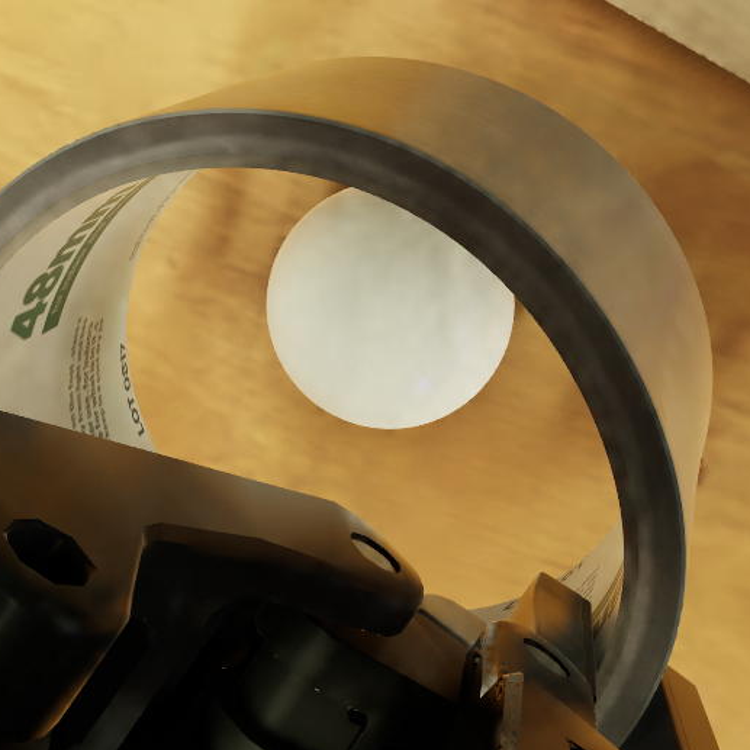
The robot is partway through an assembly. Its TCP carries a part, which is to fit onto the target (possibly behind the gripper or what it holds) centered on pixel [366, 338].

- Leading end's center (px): (382, 361)
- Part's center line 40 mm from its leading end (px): (282, 473)
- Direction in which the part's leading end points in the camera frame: [0.25, -0.21, 0.94]
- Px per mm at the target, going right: 6.6
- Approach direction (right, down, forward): [0.15, -0.20, 0.97]
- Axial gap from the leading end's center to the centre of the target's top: 7 mm
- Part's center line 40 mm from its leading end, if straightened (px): (316, 469)
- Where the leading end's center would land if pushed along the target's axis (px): (392, 346)

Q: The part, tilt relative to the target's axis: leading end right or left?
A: Right

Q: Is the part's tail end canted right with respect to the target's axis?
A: No

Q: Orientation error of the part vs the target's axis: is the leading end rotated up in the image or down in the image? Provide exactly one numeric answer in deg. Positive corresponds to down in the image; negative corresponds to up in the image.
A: -1

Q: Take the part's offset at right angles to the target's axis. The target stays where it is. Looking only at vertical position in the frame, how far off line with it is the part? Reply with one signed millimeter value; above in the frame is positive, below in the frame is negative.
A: -1 mm
